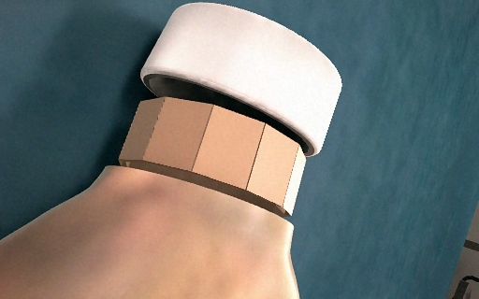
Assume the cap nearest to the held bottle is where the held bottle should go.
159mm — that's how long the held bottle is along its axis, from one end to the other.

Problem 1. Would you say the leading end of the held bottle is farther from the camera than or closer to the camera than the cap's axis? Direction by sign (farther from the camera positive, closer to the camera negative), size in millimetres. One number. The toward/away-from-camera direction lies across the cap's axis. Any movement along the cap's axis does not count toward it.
-3.9
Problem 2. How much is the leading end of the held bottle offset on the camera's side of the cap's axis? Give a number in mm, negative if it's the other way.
3.9
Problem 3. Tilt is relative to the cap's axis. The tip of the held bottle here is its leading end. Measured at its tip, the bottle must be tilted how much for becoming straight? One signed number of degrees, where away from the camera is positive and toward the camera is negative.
-7°
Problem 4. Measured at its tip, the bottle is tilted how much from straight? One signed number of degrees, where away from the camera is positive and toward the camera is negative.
+7°
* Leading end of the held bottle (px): (221, 136)
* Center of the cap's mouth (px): (228, 119)
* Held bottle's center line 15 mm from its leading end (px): (199, 206)
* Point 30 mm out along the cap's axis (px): (171, 249)
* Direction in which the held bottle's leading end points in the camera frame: [0.28, -0.93, 0.25]
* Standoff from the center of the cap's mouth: 4.7 mm
